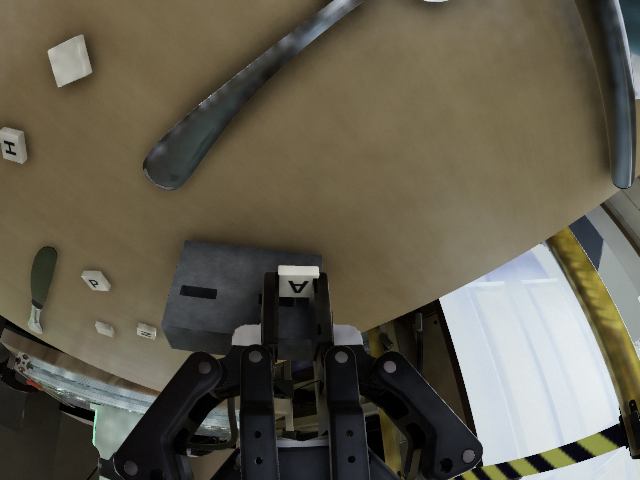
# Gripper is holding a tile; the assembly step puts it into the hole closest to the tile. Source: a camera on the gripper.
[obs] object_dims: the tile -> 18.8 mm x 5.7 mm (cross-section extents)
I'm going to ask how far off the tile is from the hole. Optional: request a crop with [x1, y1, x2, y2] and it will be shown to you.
[240, 230, 370, 360]
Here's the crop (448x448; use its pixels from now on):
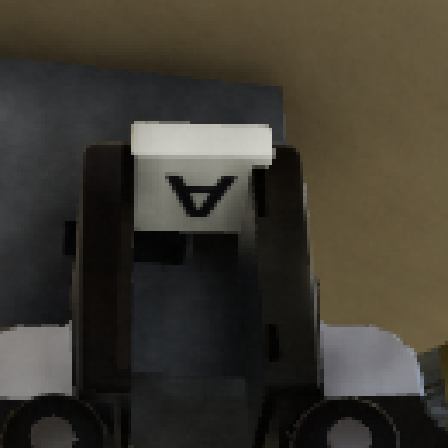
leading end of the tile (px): x=195, y=217
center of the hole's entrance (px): x=127, y=243
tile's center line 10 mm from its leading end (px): x=198, y=177
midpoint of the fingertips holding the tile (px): x=196, y=187
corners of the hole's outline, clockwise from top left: x=64, y=219, x=191, y=230, x=192, y=266, x=61, y=255
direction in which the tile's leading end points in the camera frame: [-0.11, 0.70, 0.71]
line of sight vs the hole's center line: 32.7°
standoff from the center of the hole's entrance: 7 mm
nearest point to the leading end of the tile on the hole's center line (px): x=133, y=217
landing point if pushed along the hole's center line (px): x=187, y=243
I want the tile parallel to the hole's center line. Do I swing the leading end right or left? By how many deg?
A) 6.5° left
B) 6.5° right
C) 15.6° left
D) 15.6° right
A
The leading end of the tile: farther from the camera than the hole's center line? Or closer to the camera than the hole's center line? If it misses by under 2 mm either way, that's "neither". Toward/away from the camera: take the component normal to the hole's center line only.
farther
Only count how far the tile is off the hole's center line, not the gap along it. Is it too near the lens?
No
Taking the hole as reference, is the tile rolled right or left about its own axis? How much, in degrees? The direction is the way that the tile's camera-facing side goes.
0.2° left
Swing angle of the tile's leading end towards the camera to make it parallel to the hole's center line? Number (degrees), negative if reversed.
1.2
